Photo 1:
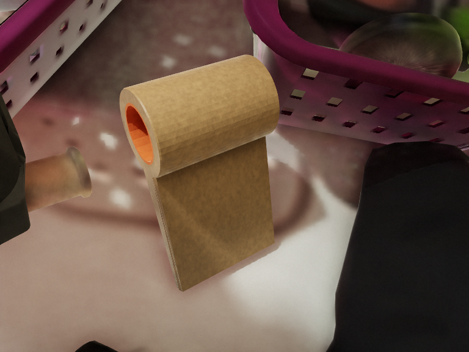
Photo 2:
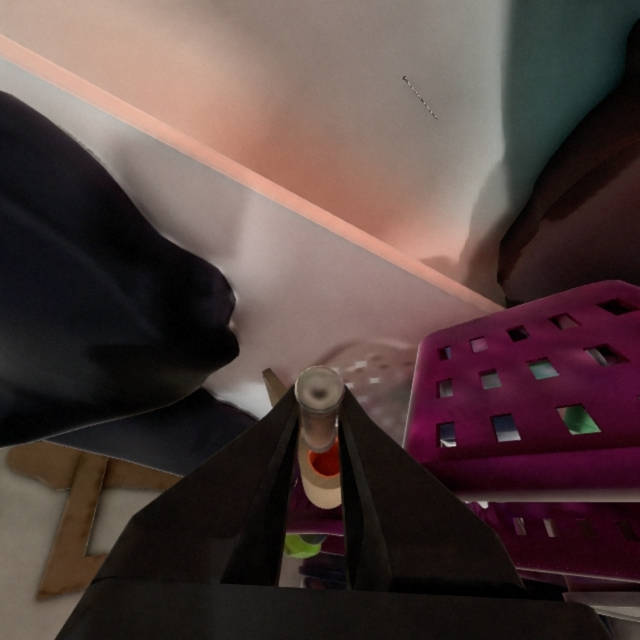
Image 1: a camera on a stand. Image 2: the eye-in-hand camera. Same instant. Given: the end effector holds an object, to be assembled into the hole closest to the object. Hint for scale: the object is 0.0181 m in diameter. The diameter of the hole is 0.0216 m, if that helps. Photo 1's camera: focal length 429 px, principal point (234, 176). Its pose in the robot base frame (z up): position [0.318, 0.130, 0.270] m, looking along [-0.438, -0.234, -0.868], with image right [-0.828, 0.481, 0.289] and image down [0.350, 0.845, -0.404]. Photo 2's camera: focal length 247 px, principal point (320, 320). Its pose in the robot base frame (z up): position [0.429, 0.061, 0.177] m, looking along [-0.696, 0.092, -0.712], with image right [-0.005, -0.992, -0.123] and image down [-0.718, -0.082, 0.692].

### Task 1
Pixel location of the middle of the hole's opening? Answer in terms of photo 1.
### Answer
(138, 134)
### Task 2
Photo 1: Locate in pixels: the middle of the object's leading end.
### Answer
(82, 170)
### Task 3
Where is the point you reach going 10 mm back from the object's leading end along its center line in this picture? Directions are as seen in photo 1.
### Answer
(53, 179)
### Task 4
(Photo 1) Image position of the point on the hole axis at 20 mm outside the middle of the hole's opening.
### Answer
(86, 152)
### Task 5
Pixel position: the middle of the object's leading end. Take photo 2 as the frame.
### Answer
(318, 433)
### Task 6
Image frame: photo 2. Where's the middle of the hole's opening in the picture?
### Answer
(328, 454)
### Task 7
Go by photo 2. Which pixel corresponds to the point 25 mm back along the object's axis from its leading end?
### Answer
(319, 415)
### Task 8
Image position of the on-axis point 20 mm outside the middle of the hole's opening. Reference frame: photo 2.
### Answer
(328, 441)
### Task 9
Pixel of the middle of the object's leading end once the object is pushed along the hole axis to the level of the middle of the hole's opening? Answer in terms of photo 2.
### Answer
(319, 449)
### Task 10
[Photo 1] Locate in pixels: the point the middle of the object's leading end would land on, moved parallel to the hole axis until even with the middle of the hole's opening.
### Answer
(144, 149)
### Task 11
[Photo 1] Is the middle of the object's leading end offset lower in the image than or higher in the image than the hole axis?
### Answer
lower
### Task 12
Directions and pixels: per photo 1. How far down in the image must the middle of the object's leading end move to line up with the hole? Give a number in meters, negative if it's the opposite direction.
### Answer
-0.0058
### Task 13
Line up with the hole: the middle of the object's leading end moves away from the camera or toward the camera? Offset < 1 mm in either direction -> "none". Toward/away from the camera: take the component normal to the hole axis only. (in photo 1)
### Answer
none
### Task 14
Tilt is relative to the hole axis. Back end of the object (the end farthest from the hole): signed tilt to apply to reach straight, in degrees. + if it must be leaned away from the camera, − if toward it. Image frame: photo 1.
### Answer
3°
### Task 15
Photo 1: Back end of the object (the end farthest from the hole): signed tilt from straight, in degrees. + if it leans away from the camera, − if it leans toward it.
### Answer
-3°
